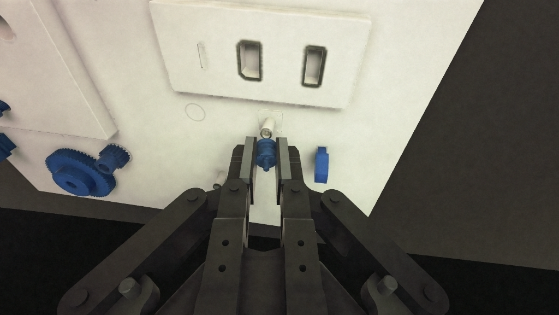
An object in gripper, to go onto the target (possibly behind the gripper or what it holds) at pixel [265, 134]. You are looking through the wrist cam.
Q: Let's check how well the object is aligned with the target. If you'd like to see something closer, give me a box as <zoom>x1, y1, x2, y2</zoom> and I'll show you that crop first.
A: <zoom>200, 100, 300, 200</zoom>
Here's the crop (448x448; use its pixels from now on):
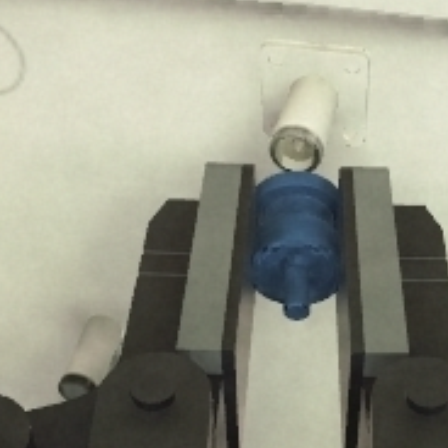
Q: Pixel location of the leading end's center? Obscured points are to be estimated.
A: [296, 202]
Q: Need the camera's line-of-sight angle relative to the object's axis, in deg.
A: 42.7°
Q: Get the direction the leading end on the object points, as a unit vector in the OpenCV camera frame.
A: [-0.03, -0.72, 0.70]
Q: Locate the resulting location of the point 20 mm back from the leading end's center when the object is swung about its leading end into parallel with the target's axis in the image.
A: [270, 295]
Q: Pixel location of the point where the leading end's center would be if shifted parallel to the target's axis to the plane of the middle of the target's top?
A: [305, 172]
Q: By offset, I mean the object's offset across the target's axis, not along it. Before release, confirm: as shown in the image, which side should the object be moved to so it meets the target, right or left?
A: Left
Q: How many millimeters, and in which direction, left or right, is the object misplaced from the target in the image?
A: 2.3 mm, right
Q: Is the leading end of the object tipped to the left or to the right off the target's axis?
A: Left
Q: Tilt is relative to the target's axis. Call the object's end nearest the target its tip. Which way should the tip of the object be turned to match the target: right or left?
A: Right
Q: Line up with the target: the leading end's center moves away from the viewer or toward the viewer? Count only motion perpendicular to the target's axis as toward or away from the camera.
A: Toward
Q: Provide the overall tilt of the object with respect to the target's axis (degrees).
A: 10.2°
